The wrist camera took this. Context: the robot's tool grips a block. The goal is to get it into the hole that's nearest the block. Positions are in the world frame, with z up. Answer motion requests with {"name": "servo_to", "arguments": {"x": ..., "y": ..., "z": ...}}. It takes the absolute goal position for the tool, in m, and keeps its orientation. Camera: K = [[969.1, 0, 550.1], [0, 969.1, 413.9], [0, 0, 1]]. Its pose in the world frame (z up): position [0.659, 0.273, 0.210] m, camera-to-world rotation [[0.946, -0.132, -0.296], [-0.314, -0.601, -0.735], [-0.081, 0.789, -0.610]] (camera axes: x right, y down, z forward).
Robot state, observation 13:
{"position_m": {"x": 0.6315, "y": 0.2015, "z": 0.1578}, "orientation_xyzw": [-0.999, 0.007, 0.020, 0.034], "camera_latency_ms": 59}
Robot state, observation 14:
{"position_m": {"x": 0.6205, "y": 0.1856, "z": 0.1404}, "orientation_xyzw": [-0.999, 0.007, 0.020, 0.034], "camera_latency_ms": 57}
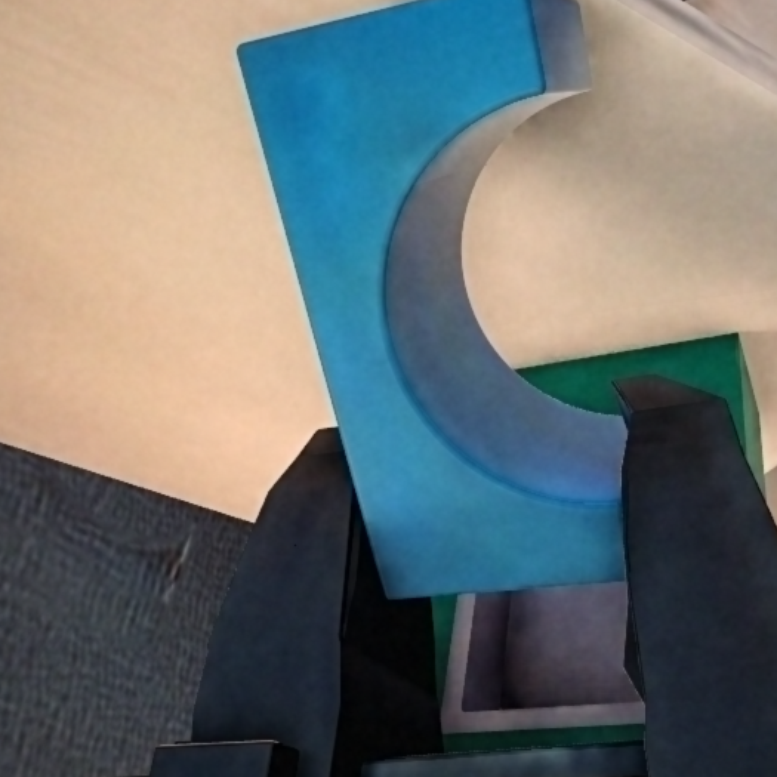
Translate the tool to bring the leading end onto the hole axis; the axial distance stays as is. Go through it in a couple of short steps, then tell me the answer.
Now at {"x": 0.6205, "y": 0.1856, "z": 0.1404}
Move by {"x": -0.0025, "y": 0.0000, "z": -0.0018}
x: 0.6205 - 0.0025 = 0.6180
y: 0.1856 + 0.0000 = 0.1856
z: 0.1404 - 0.0018 = 0.1386
Answer: {"name": "servo_to", "arguments": {"x": 0.6180, "y": 0.1856, "z": 0.1386}}
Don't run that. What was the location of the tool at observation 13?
{"x": 0.6315, "y": 0.2015, "z": 0.1578}
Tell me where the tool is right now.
{"x": 0.6205, "y": 0.1856, "z": 0.1404}
